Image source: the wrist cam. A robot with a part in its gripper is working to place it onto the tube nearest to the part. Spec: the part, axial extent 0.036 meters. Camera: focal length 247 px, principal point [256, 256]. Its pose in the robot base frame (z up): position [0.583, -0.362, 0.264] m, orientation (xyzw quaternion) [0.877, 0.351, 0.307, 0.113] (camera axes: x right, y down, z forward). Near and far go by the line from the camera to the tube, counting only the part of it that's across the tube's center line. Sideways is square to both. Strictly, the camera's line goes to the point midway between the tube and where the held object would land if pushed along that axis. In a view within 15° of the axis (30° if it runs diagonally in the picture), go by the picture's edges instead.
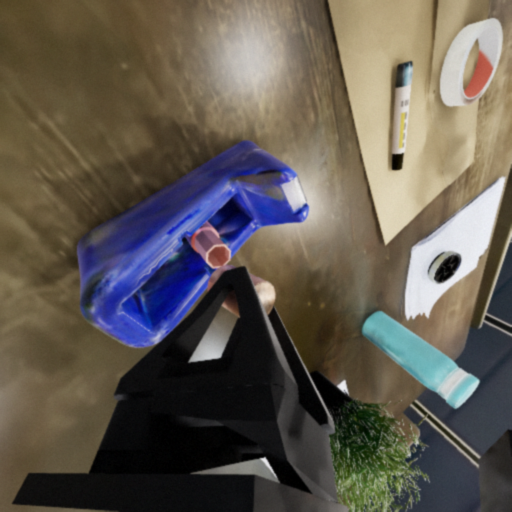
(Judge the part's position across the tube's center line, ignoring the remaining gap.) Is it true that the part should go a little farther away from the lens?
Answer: No
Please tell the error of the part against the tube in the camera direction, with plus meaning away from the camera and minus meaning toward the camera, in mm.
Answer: +2.7 mm
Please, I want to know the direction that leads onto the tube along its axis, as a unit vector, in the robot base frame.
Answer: [0.00, 0.00, -1.00]
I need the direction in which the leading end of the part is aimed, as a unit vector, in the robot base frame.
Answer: [-0.08, -0.27, -0.96]
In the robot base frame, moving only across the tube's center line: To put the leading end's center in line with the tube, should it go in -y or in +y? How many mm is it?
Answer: +y, 8.9 mm
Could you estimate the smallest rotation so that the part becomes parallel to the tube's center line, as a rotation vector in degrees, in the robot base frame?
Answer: [16, -5, 0]
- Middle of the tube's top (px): [218, 256]
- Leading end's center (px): [223, 283]
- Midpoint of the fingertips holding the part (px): [247, 283]
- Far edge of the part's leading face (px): [232, 294]
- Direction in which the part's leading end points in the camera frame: [-0.67, -0.24, 0.70]
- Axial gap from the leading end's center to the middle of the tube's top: 26.1 mm
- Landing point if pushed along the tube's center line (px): [211, 265]
